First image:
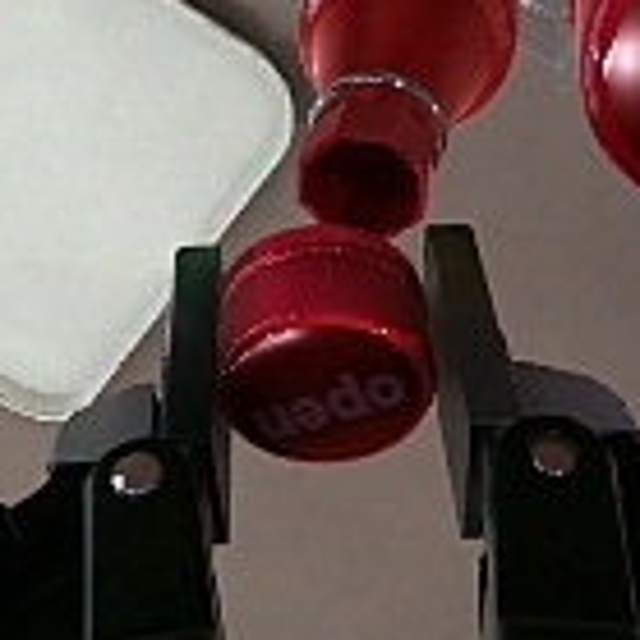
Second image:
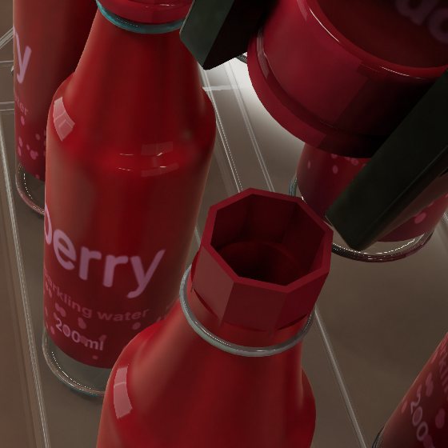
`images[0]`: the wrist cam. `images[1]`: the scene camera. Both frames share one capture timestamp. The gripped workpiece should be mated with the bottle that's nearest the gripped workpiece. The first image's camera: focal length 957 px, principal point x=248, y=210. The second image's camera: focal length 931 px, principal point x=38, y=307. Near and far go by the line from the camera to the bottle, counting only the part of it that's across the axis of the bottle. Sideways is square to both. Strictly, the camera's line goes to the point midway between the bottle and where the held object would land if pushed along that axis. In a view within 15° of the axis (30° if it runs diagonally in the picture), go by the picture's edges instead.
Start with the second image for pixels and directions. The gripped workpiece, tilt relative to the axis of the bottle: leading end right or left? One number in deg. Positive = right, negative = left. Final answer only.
-11
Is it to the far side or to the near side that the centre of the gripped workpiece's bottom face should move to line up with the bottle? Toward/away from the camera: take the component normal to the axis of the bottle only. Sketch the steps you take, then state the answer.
The second image: leading end at x=342, y=73, bottle at x=268, y=238
The first image: leading end at x=320, y=307, bottle at x=361, y=189
Let g be the gap along the axis, d the offset away from the second image's camera, and s the offset to the right in the second image
s ≈ 2.3 mm
In the second image it looks 26.2 mm out along the axis: 0.65 g + 0.76 d - 0.01 s = 26.2
In the first image it looks 17.6 mm out along the axis: 0.58 g - 0.55 d - 0.6 s = 17.6
Solving: g = 36.1 mm, d = 3.6 mm
=> Near side
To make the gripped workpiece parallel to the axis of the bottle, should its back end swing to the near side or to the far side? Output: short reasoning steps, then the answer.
Leading end at x=342, y=73
10 mm back along its center line: x=373, y=29
If it were straight, that would be at x=362, y=18
The difference has a component of 5.8 px to the near side
At about 4.56 px/mm, that's 5.8 / 4.56 = 1.3 mm
Its back end leans asin(1.3 / 10) = 7° that way, so its leading end points to the far side
=> Far side
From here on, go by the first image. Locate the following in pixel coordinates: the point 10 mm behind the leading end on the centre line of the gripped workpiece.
x=323, y=357
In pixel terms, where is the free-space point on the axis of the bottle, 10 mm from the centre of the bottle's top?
x=351, y=223
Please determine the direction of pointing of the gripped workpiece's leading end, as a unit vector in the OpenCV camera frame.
[0.02, -0.58, 0.82]
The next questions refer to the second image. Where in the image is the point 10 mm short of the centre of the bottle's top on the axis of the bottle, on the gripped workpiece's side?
x=280, y=201
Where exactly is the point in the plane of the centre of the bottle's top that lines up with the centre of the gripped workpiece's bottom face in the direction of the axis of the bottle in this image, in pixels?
x=285, y=228
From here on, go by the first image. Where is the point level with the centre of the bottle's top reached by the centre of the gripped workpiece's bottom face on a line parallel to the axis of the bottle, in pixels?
x=361, y=169
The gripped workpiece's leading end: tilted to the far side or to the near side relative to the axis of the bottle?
Far side
